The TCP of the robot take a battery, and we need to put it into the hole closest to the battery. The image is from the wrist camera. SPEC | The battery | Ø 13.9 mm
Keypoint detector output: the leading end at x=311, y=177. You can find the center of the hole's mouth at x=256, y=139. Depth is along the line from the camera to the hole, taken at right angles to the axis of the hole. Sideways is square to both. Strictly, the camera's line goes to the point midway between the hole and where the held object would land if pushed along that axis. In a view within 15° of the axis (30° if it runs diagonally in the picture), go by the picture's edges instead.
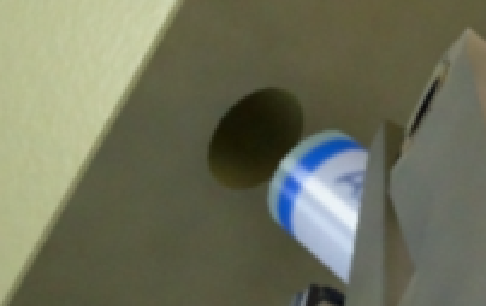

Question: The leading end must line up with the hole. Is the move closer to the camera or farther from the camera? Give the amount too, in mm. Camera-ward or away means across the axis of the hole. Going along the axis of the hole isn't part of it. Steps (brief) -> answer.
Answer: Leading end at x=311, y=177, hole at x=256, y=139
Gap along the axis ≈ 8.4 mm
Pushed straight in, it lands at x=272, y=145
Its miss has a component of 16.7 px farther from the camera
Scale that way ≈ 5.23 px/mm
Offset = 16.7 / 5.23 = 3.2 mm
=> Closer, 3.2 mm
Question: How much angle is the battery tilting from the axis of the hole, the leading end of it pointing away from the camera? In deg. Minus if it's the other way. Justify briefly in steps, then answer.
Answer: Leading end at x=311, y=177
10 mm back along its center line: x=360, y=218
If it were straight, that would be at x=359, y=217
The difference has a component of 0.6 px farther from the camera
At about 5.04 px/mm, that's 0.6 / 5.04 = 0.1 mm
Its tail end leans asin(0.1 / 10) = 1° that way, so its leading end points closer to the camera
=> -1
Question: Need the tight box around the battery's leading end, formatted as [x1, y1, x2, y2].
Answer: [265, 128, 355, 225]
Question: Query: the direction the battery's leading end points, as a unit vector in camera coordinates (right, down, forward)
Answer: [-0.61, -0.46, 0.65]
